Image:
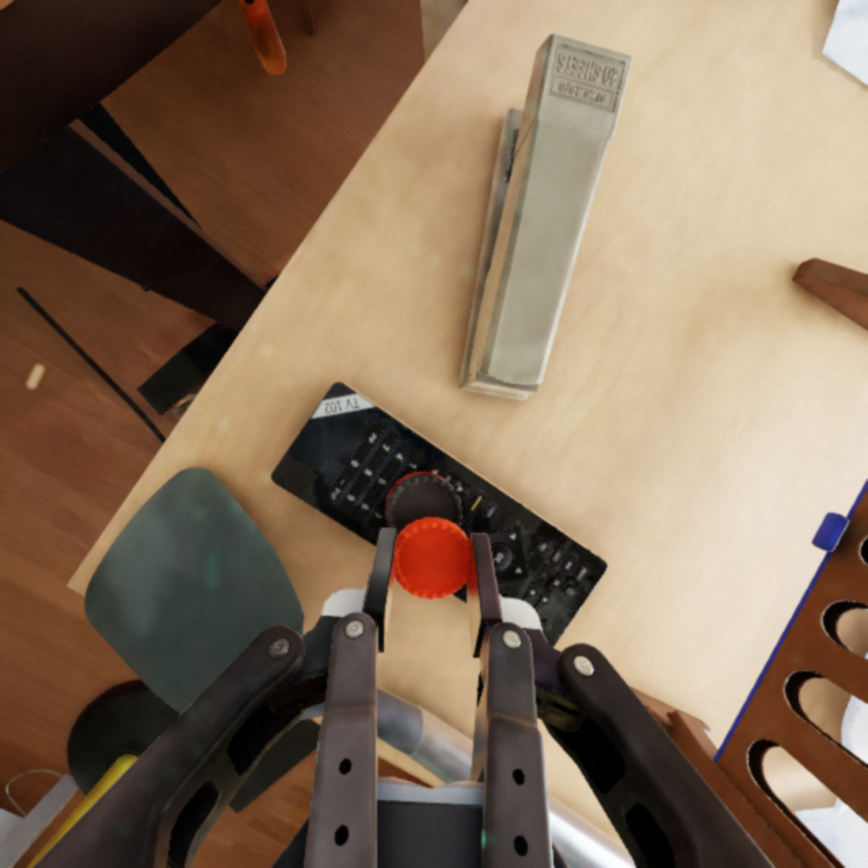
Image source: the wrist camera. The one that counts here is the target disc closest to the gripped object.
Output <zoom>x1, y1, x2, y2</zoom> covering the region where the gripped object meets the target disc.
<zoom>280, 470, 500, 690</zoom>
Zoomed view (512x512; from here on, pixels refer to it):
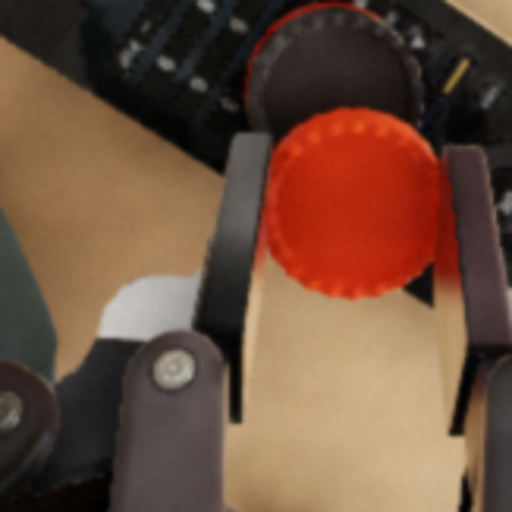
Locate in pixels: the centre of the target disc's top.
(336, 101)
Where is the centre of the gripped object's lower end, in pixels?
(353, 194)
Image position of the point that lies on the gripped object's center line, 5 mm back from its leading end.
(353, 208)
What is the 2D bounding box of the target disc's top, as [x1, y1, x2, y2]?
[245, 13, 424, 188]
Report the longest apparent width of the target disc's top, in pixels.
180
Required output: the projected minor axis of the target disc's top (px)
173
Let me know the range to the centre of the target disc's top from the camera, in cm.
15.1 cm
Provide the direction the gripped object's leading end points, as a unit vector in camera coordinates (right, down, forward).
[-0.01, -0.14, 0.99]
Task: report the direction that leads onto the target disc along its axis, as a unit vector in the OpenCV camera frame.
[-0.09, -0.07, 0.99]
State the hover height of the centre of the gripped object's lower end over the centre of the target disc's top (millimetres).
4.9
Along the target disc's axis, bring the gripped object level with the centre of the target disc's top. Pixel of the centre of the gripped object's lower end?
(351, 183)
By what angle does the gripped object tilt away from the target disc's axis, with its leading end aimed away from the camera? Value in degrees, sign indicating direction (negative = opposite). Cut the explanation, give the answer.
-3
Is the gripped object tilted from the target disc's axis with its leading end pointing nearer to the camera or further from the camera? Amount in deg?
3° nearer
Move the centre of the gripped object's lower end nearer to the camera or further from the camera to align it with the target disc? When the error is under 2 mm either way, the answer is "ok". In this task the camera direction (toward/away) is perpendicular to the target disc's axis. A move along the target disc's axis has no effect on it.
nearer
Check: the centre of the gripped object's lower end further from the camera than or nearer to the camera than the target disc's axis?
further
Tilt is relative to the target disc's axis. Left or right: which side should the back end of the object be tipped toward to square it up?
Right
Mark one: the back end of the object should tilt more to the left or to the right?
right
